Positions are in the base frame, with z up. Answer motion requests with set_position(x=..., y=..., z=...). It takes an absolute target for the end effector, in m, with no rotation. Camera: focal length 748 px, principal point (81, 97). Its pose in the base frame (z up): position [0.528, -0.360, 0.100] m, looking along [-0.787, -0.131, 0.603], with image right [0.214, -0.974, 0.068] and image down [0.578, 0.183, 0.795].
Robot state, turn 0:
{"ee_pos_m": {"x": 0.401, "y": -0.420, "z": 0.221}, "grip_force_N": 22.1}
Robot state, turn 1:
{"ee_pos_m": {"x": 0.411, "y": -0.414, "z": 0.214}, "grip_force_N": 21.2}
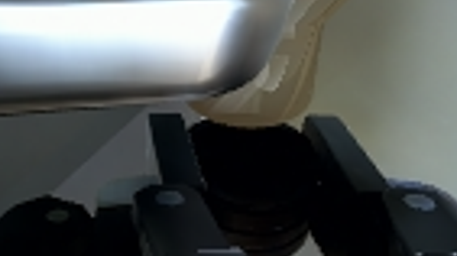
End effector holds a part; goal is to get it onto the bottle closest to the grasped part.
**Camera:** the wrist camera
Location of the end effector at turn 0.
{"x": 0.401, "y": -0.420, "z": 0.221}
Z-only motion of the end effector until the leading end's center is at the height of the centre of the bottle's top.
set_position(x=0.411, y=-0.414, z=0.196)
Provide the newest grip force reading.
21.2 N
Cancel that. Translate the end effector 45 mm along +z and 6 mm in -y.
set_position(x=0.411, y=-0.420, z=0.259)
